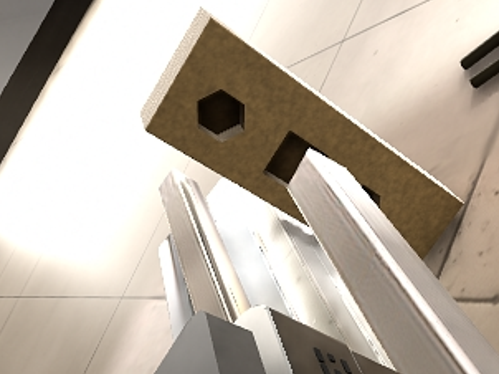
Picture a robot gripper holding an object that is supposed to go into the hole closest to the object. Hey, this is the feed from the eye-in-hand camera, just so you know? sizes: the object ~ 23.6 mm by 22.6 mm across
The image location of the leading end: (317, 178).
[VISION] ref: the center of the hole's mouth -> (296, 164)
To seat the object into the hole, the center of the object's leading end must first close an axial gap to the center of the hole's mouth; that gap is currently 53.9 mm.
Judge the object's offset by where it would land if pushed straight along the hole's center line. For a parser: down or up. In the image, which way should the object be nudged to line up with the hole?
down
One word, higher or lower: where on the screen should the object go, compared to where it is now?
lower
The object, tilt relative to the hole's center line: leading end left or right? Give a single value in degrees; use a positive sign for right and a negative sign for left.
1
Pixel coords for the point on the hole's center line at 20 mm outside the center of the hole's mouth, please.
(304, 176)
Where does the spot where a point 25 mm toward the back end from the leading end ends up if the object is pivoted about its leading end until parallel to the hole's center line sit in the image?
(330, 196)
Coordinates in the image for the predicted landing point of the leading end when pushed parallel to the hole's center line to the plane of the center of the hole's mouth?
(292, 147)
